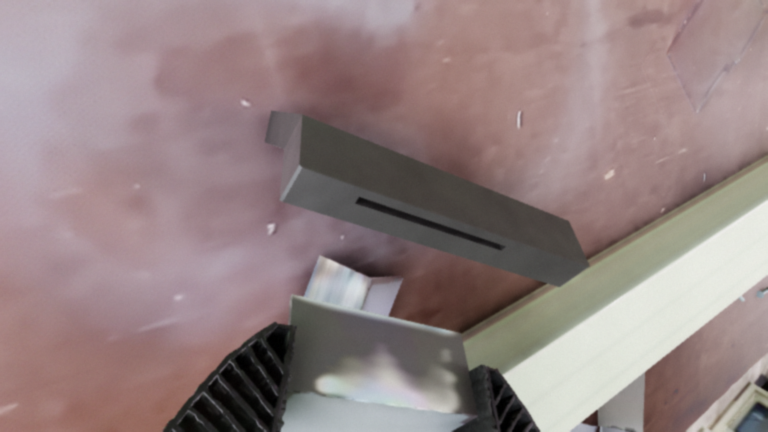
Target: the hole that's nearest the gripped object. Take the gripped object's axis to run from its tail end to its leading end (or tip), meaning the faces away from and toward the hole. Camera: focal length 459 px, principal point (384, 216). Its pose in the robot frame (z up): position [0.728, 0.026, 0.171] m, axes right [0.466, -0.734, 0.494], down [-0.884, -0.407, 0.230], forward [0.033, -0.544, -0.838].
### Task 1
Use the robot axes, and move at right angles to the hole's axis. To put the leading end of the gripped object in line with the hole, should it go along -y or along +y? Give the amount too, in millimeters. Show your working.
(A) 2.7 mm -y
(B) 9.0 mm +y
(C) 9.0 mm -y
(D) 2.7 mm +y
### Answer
Move right ≈ 20.5 mm, along [0.59, -0.64, 0.49]
Move farther from the camera ≈ -5.4 mm, along [-0.50, -0.77, -0.41]
y: 20.5 × -0.64 + -5.4 × -0.77 = -9.0 mm
So: C

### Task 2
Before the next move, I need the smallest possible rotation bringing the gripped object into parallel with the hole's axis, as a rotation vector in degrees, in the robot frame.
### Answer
[0, 0, 0]

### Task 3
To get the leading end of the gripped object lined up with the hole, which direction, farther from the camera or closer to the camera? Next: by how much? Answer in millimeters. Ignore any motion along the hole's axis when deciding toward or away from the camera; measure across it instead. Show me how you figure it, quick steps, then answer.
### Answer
Leading end at (382, 316), hole at (436, 226)
Gap along the axis ≈ 26.7 mm
Pushed straight in, it lands at (376, 245)
Its miss has a component of 10.3 px farther from the camera
Scale that way ≈ 1.91 px/mm
Offset = 10.3 / 1.91 = 5.4 mm
So: closer, 5.4 mm

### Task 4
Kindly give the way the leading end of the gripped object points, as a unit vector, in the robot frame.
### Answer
[0.64, -0.01, -0.77]
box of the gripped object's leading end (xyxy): [289, 293, 460, 335]
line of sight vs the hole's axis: 51°
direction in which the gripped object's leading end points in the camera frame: [-0.08, -0.74, 0.67]
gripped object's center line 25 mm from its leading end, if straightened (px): (390, 401)
